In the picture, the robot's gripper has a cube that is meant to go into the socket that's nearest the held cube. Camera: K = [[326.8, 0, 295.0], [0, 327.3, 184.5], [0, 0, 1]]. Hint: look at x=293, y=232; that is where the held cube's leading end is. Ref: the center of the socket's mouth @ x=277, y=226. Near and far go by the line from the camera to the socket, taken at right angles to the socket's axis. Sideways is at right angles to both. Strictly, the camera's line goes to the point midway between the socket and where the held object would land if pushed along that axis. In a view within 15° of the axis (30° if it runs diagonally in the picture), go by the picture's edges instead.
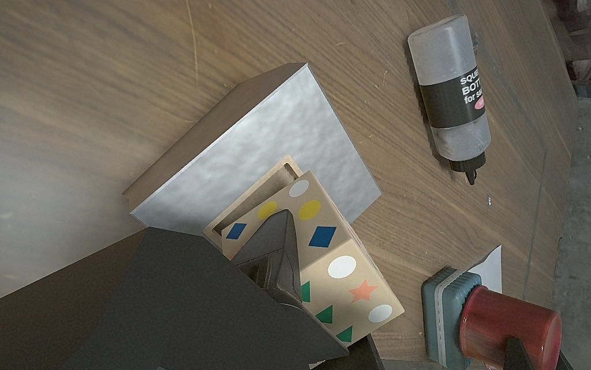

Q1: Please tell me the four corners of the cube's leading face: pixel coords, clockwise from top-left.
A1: x=220, y=230, x=309, y=168, x=357, y=234, x=279, y=285
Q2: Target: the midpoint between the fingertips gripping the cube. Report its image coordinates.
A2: x=309, y=250
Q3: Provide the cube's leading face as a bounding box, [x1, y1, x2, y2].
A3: [220, 168, 357, 285]
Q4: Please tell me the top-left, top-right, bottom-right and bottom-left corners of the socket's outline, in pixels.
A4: x=210, y=230, x=287, y=161, x=333, y=223, x=269, y=284
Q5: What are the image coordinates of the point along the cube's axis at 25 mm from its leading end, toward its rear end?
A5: x=304, y=263
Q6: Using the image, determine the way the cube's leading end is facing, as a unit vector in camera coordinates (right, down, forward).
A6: [-0.23, -0.48, 0.84]
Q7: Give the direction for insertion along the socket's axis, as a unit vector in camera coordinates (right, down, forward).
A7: [-0.44, -0.31, 0.85]
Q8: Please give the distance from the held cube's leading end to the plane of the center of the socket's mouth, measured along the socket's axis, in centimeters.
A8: 2.1
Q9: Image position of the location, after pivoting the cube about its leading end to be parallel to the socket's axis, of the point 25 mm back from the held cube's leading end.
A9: x=314, y=254
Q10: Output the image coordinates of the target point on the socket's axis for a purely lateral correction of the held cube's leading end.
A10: x=292, y=242
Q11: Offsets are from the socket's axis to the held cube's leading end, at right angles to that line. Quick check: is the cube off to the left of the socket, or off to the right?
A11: It's off to the right.
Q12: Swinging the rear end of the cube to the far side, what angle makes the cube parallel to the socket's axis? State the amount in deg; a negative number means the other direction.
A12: 0
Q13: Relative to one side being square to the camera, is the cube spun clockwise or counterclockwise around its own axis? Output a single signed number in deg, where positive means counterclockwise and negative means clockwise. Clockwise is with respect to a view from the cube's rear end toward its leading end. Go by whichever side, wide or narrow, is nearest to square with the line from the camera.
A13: 16
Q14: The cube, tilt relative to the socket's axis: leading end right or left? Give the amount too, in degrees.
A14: 15° right
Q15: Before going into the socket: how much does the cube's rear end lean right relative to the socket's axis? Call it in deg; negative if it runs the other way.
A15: -15
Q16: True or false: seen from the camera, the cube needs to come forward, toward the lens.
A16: False
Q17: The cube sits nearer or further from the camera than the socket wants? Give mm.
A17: Nearer, 4 mm.
